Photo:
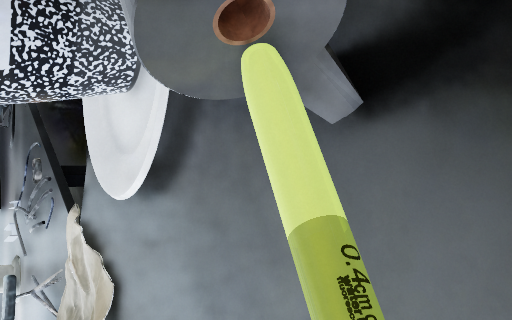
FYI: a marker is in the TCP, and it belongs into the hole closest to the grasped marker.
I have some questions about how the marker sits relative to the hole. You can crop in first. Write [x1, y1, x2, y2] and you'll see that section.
[160, 0, 420, 260]
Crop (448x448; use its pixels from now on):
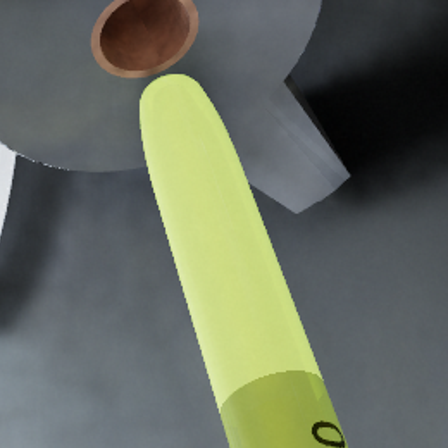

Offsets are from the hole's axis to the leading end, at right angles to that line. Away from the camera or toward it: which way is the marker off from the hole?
away

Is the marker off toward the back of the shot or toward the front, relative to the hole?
Toward the back
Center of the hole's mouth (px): (145, 33)
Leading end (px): (169, 94)
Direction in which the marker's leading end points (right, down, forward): [-0.23, -0.79, 0.57]
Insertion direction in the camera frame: [-0.31, -0.75, 0.58]
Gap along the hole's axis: 4.7 mm
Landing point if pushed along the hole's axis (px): (159, 73)
